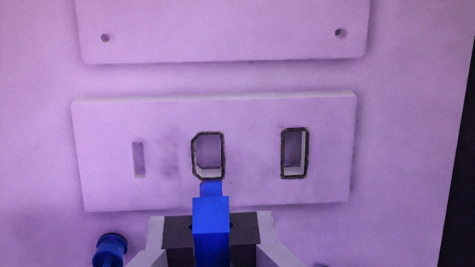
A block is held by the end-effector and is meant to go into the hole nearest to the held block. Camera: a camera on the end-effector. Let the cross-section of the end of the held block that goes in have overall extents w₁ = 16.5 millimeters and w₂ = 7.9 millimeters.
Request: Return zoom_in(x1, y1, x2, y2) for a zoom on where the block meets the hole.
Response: zoom_in(110, 77, 300, 267)
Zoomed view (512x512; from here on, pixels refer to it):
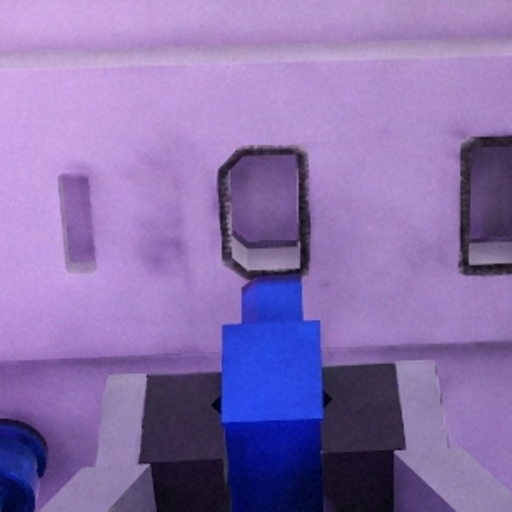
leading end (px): (273,317)
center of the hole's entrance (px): (264,214)
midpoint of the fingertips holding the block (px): (274,399)
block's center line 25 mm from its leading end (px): (276,469)
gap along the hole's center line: 33 mm
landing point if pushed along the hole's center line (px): (269,215)
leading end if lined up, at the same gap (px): (267,316)

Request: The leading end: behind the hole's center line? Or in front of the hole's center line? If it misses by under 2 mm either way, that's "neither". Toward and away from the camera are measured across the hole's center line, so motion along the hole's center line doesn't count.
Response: neither

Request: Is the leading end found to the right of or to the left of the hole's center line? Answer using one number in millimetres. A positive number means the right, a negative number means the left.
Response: 1

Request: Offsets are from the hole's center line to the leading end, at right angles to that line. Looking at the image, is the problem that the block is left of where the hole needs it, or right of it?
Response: It's right of it.

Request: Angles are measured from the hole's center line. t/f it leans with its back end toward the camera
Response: false

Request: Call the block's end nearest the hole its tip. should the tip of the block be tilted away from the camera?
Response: yes

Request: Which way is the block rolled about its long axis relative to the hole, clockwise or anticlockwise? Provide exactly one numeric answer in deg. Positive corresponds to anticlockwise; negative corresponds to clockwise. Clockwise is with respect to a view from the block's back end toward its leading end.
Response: 1

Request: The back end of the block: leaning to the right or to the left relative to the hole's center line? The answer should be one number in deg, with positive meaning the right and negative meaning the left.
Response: -1
